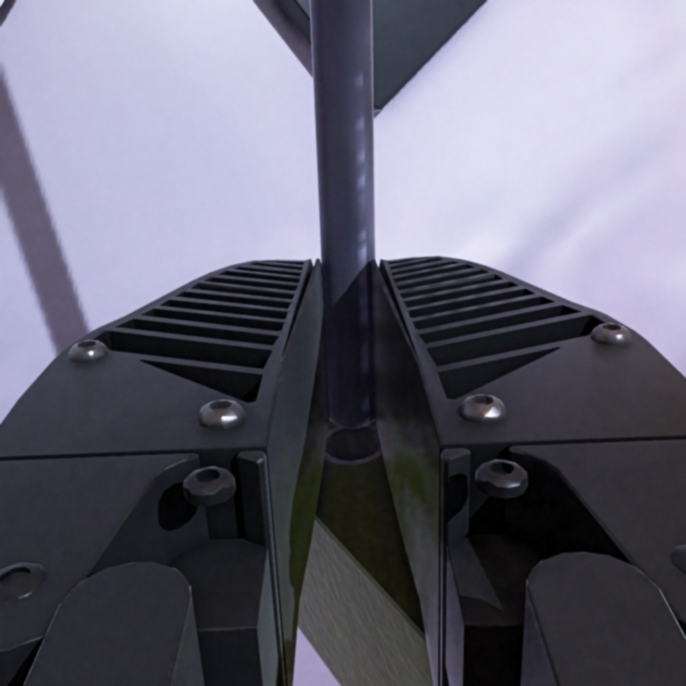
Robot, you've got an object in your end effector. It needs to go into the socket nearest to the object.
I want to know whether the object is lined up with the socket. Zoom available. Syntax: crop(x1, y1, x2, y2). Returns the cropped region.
crop(180, 230, 430, 480)
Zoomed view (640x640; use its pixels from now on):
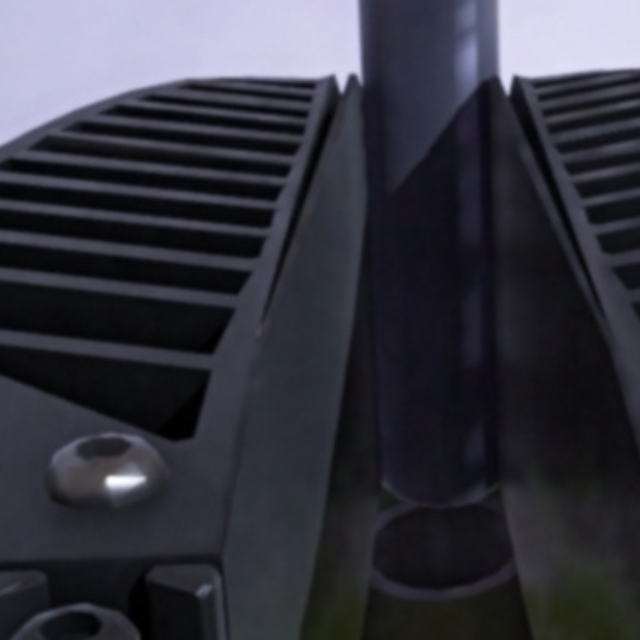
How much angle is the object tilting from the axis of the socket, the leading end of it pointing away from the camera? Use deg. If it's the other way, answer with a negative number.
-2.8
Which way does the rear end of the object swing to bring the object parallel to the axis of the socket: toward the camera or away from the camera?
toward
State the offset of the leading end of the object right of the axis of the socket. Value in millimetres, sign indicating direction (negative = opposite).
0.4
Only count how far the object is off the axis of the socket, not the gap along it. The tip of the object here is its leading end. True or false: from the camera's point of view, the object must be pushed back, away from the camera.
False
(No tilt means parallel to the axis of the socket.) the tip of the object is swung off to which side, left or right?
left
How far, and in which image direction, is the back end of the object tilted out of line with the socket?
4.6° to the right
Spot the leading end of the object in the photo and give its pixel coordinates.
(442, 482)
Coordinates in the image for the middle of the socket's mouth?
(443, 544)
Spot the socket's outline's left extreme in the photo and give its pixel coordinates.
(368, 553)
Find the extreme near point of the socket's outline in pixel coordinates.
(449, 589)
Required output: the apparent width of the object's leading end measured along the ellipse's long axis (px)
125
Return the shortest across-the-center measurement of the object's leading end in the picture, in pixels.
62
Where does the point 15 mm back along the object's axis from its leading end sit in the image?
(436, 263)
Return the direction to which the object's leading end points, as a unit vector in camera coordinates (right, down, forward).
[0.03, 0.91, 0.41]
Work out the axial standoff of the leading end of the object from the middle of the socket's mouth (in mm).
1.7
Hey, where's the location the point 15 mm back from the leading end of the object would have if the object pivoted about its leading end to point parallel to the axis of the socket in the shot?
(416, 270)
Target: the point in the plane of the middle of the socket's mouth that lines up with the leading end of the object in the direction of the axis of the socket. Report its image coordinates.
(445, 503)
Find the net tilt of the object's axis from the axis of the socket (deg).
5.4
